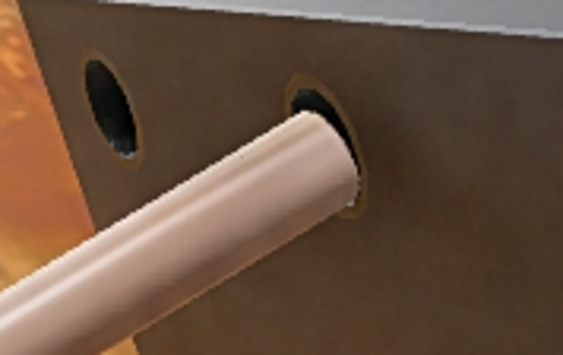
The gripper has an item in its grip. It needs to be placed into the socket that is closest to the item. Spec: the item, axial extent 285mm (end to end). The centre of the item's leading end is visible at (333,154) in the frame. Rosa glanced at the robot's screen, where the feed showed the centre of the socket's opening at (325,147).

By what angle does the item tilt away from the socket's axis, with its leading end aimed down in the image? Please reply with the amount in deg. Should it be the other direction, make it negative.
-5

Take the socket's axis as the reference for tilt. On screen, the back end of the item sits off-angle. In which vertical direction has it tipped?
Down

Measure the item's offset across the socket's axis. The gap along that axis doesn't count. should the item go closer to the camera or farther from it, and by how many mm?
farther from the camera, 9.1 mm

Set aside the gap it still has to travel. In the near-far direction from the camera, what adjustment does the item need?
Move it farther from the camera.

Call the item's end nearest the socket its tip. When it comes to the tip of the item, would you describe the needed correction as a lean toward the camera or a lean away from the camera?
Away

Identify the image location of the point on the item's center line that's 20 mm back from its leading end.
(140,264)

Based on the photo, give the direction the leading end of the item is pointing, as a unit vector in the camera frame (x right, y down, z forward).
[0.86, -0.49, 0.13]

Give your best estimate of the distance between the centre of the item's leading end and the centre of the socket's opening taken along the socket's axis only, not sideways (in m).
0.0039 m

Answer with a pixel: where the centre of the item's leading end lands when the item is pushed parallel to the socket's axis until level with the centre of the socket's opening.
(370,136)

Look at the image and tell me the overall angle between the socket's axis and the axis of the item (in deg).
6 deg
